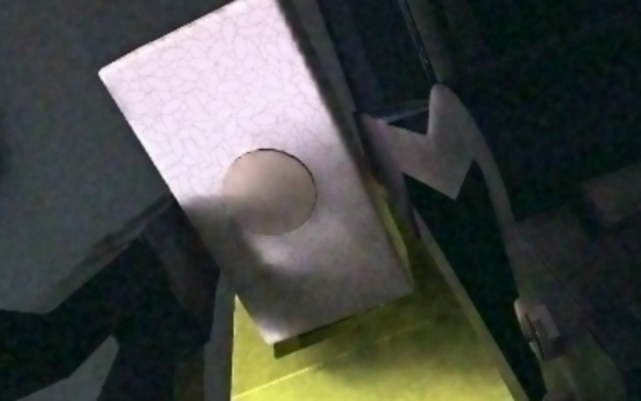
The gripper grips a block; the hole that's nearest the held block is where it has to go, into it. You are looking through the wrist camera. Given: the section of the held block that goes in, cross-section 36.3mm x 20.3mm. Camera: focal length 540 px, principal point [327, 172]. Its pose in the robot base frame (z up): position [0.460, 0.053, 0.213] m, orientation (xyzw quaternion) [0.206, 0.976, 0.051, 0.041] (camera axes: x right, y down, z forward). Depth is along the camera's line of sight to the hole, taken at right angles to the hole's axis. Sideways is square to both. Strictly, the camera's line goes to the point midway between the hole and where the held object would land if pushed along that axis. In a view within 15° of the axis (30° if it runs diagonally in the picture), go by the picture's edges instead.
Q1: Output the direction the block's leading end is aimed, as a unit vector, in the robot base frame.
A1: [-0.01, 0.96, -0.28]
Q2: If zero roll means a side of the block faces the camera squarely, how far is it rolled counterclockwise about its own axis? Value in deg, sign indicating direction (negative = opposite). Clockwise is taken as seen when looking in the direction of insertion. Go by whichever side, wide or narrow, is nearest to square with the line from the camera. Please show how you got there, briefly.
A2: Across its leading end, its midline runs from [272, 319] to [411, 268]
Square to the camera, that would run from [272, 332] to [405, 257]
So it's rolled about 16° clockwise
Answer: -16
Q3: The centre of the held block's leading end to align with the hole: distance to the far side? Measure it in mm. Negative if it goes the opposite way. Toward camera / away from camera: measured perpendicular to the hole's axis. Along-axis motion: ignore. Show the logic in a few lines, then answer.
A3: Leading end at [339, 294], hole at [341, 298]
Gap along the axis ≈ 3.3 mm
Pushed straight in, it lands at [345, 303]
Its miss has a component of 6.3 px to the near side
Scale that way ≈ 2.82 px/mm
Offset = 6.3 / 2.82 = 2.2 mm
Answer: 2.2
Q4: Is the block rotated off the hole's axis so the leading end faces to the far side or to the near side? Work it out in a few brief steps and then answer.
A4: Leading end at [339, 294]
50 mm back along its center line: [241, 110]
If it were straight, that would be at [241, 122]
The difference has a component of 13.3 px to the far side
At about 1.75 px/mm, that's 13.3 / 1.75 = 7.6 mm
Its rear end leans asin(7.6 / 50) = 9° that way, so its leading end points to the near side
Answer: near side
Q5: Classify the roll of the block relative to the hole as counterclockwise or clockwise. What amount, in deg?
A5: clockwise, 4 deg
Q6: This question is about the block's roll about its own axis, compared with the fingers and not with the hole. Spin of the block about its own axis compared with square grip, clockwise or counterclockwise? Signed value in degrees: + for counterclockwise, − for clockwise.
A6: -6
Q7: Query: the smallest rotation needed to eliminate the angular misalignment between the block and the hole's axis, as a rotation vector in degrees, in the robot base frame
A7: [-9, 0, -1]
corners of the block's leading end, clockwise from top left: [276, 294], [405, 245], [417, 294], [267, 348]
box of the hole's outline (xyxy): [271, 243, 423, 360]
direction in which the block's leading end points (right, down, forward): [0.42, 0.84, 0.35]
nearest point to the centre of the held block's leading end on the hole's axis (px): [336, 289]
